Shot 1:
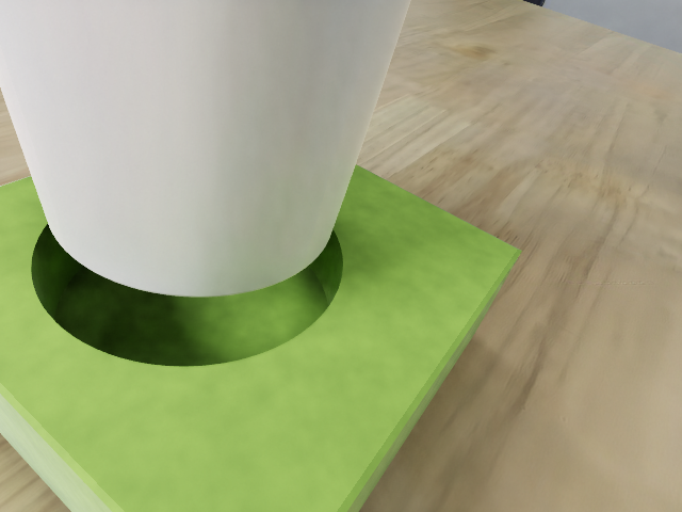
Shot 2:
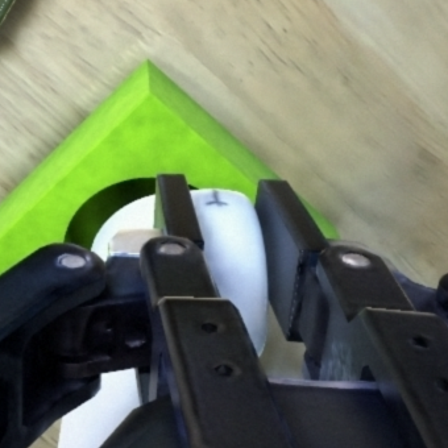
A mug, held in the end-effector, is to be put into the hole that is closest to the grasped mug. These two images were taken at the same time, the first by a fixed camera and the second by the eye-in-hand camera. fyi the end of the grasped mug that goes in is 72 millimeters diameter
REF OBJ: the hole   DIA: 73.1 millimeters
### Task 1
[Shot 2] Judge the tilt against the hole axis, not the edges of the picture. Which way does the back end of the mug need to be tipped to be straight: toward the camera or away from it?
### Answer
The back end needs to be tipped toward the camera.
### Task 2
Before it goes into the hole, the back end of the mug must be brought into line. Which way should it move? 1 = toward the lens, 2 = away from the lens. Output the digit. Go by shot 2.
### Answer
1
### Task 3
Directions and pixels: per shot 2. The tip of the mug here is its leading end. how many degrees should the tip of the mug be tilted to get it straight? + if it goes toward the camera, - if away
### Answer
-2.0°
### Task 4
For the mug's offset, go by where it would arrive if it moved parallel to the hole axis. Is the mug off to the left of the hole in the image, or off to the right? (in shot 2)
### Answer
It's off to the right.
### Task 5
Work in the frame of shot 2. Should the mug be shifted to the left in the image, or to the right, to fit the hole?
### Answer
It should be shifted to the left.
